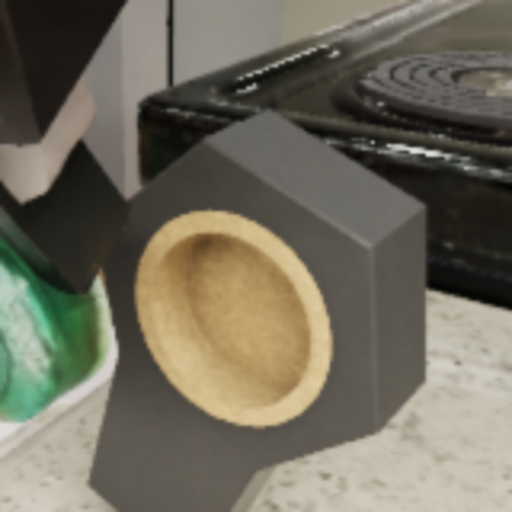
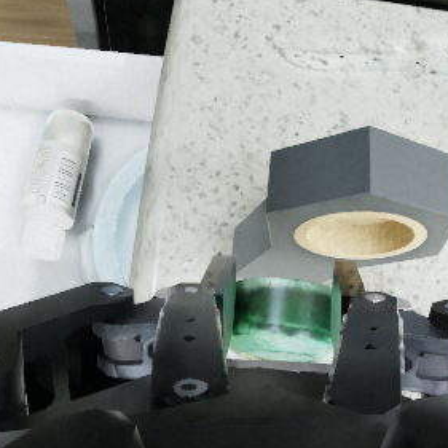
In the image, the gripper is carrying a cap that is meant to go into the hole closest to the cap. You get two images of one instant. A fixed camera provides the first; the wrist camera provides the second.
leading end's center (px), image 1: [44, 298]
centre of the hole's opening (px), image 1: [226, 324]
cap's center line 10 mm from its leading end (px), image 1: [9, 316]
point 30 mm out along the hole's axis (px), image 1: [142, 383]
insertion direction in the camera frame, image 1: [0.61, -0.46, 0.64]
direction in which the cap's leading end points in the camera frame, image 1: [0.63, -0.45, 0.64]
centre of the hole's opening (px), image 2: [360, 237]
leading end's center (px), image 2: [284, 293]
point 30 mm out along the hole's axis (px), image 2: [359, 314]
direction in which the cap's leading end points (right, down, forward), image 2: [0.07, -0.83, 0.55]
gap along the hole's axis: 26.6 mm
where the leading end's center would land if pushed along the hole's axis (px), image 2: [288, 222]
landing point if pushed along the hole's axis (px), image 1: [122, 256]
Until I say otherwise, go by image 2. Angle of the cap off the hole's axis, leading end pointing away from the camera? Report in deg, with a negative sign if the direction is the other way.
0.2
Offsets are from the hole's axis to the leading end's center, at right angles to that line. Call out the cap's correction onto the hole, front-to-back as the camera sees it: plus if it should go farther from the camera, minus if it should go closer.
+14.2 mm
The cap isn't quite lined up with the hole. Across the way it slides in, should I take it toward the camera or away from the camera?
away
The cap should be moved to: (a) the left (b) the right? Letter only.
b
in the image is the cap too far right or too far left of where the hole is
too far left
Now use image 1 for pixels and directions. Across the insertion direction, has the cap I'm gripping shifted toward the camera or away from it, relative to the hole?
It has shifted away from the camera.
